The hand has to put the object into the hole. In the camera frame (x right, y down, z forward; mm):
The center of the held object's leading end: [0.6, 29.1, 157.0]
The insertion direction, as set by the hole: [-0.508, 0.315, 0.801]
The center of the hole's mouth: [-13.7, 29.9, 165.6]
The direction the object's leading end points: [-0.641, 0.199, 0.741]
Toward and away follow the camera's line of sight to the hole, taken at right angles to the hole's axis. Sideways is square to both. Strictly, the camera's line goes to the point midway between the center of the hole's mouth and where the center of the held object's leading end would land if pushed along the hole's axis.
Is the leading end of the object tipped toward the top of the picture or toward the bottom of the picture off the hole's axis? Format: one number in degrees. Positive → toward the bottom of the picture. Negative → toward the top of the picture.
-8

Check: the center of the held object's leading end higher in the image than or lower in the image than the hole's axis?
Lower

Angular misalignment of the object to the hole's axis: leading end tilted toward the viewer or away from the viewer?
Toward

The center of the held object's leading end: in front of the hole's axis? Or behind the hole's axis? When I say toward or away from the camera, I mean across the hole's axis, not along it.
Behind
